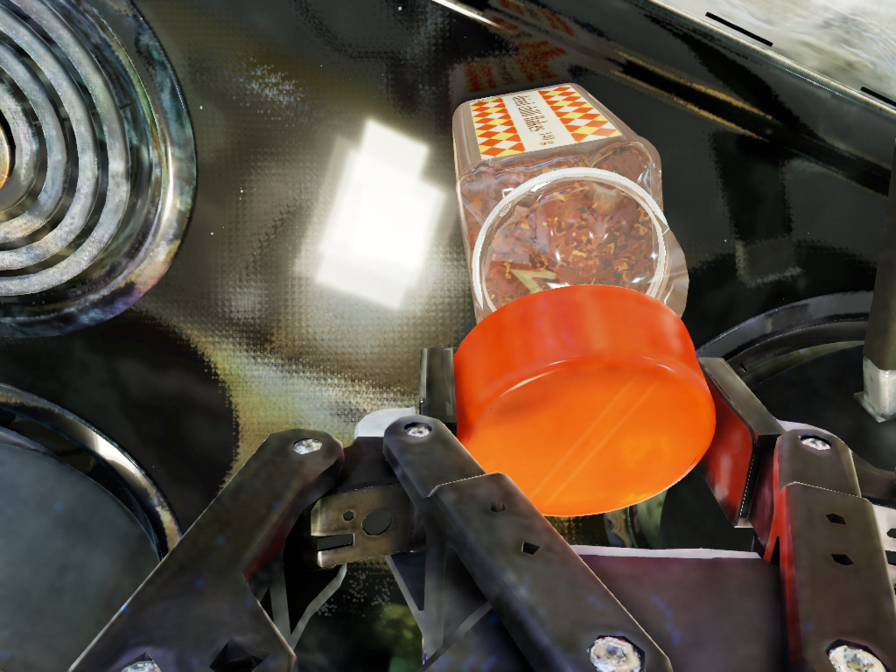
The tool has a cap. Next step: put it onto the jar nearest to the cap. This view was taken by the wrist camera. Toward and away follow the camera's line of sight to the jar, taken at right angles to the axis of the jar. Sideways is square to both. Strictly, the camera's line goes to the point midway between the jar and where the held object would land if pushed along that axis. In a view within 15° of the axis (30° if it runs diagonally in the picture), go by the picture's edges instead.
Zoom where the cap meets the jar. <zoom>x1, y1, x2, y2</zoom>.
<zoom>300, 90, 720, 510</zoom>
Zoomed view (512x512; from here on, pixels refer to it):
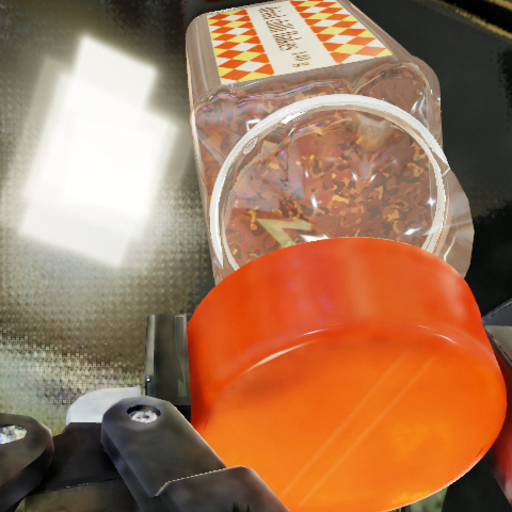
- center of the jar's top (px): (348, 253)
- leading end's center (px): (327, 347)
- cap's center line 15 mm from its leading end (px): (340, 407)
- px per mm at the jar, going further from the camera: 4.4
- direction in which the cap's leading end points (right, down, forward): [-0.03, -0.69, 0.73]
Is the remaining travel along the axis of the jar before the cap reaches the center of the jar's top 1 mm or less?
no
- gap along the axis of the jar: 15.9 mm
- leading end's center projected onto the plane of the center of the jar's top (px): (315, 308)
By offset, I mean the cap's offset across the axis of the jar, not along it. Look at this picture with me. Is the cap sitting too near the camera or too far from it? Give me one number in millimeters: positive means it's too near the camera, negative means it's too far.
-9.4 mm
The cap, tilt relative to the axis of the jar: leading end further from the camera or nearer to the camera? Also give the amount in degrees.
15.5° nearer
